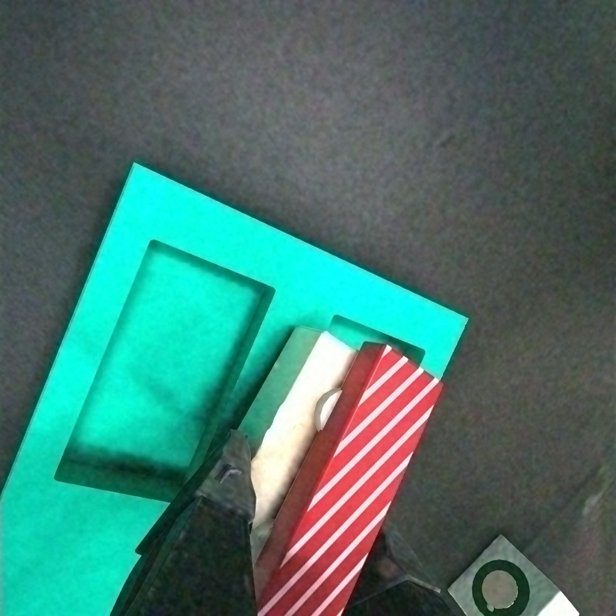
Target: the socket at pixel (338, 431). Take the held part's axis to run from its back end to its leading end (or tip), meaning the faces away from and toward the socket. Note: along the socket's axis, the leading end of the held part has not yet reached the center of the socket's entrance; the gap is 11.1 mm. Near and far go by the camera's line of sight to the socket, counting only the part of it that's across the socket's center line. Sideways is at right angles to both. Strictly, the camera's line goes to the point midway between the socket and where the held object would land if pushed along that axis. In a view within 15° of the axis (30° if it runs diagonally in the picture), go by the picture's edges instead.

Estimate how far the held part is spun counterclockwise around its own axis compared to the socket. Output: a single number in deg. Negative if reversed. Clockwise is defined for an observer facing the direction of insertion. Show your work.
Across its leading end, its midline runs from x=222, y=571 to x=337, y=352
Matched to the socket, that would run from x=244, y=577 to x=320, y=343
So it's rolled about 11° clockwise
Answer: -11
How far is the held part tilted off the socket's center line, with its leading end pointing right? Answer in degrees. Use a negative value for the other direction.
-12
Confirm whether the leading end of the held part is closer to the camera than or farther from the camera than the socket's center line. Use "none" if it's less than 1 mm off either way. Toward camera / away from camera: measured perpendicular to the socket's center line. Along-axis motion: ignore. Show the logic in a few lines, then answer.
Leading end at x=283, y=455, socket at x=338, y=431
Gap along the axis ≈ 11.1 mm
Pushed straight in, it lands at x=274, y=438
Its miss has a component of 32.1 px closer to the camera
Scale that way ≈ 2.61 px/mm
Offset = 32.1 / 2.61 = 12.3 mm
Answer: Closer
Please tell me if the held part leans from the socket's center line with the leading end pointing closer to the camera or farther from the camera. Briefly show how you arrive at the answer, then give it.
If it were straight, the held part would be seen about 33° from end-on
It's seen about 28° from end-on
Its back end leans 33 - 28 = 5° closer to the camera, so its leading end points farther from the camera
Answer: Farther
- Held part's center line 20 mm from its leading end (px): x=312, y=478
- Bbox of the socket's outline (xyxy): [244, 312, 426, 536]
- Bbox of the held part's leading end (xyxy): [171, 326, 357, 586]
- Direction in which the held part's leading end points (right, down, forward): [-0.43, 0.00, 0.90]
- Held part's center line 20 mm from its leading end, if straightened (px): x=304, y=494
